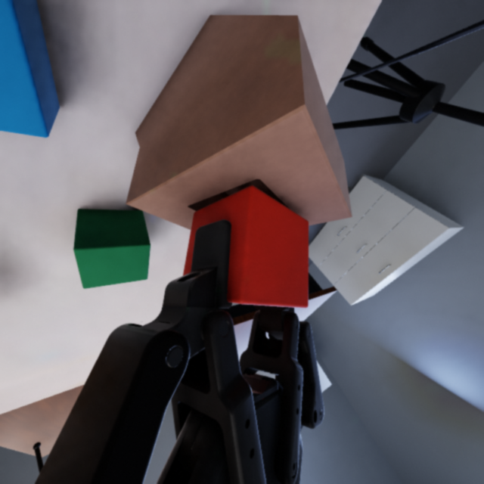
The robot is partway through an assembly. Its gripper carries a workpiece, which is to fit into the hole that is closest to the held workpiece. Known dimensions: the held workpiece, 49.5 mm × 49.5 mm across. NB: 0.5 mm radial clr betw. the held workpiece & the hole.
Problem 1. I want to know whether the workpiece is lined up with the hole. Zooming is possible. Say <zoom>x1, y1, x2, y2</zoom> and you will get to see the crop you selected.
<zoom>140, 150, 350, 360</zoom>
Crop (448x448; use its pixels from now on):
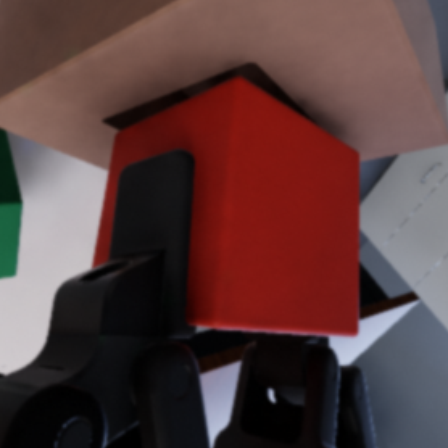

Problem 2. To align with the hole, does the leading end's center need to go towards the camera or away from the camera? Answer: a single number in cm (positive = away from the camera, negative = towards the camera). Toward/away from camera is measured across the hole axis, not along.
0.37

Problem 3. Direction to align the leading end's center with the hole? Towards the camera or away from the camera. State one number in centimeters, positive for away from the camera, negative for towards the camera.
0.37

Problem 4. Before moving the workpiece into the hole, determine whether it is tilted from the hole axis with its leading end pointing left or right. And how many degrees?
Right, 3.3°

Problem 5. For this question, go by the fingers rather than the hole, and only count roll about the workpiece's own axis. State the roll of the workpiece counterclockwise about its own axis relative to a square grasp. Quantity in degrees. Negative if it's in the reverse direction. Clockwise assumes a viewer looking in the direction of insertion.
8.2

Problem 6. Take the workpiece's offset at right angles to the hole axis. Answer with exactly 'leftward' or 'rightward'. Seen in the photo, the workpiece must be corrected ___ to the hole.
leftward

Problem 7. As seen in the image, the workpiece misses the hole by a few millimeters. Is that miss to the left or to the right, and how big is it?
To the right, 3.4 mm

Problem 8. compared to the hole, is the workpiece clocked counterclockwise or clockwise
counterclockwise

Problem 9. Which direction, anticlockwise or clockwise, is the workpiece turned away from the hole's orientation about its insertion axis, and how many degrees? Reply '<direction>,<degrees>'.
anticlockwise,10.2

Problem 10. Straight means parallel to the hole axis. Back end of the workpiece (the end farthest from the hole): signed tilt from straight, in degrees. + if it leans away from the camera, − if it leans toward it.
2.1°

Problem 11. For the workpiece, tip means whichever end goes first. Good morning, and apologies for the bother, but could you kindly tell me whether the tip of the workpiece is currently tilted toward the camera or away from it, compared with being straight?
Toward

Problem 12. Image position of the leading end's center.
[235, 141]

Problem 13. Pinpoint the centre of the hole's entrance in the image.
[224, 134]

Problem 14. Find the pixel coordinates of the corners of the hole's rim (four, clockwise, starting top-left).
[99, 120], [253, 60], [339, 146], [207, 175]

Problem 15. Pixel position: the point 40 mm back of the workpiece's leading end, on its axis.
[222, 285]

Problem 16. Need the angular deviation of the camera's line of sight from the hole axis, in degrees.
63.7°

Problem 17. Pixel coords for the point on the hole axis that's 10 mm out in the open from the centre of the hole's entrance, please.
[223, 165]

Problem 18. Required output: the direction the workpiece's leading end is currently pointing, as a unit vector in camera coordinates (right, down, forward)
[0.10, -0.96, 0.27]

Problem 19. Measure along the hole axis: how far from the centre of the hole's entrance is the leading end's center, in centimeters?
0.39 cm

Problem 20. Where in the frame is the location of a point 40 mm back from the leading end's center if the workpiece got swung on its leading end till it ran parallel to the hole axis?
[231, 285]

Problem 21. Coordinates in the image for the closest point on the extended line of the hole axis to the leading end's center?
[223, 146]

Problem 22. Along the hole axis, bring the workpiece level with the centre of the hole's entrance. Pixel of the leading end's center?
[236, 128]

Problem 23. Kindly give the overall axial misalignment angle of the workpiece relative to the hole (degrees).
3.9°
